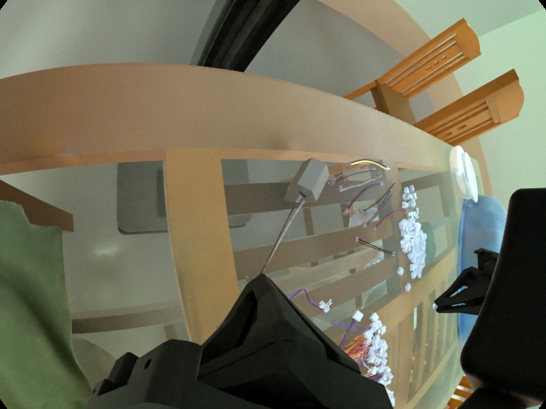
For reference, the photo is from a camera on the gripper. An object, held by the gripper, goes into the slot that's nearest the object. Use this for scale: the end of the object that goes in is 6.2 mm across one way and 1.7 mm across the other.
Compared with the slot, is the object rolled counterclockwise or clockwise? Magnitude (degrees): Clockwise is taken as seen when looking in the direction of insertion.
Can't tell exactly from this view: somewhere between 27 degrees clockwise and 30 degrees counterclockwise. A closer look or another angle would help.
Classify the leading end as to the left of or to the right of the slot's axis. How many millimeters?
1.6 mm right
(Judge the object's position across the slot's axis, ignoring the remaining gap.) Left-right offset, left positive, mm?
-1.6 mm
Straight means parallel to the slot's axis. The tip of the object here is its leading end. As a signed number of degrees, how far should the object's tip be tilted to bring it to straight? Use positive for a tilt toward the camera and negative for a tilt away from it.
+8°
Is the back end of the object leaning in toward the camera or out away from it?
toward
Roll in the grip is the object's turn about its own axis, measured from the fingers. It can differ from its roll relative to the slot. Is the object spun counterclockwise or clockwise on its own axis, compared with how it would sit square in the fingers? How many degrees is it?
Hard to tell from this view: probably between 34 degrees clockwise and 23 degrees counterclockwise. A closer look or another angle would help.
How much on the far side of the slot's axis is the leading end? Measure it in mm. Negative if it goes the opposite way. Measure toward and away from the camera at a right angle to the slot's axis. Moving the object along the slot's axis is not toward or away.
0.1
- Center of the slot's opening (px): [302, 194]
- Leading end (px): [302, 198]
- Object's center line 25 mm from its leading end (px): [288, 222]
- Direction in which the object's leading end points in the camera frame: [0.46, -0.71, 0.54]
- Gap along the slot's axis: 2.8 mm
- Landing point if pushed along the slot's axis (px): [303, 195]
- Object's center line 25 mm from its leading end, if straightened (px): [288, 224]
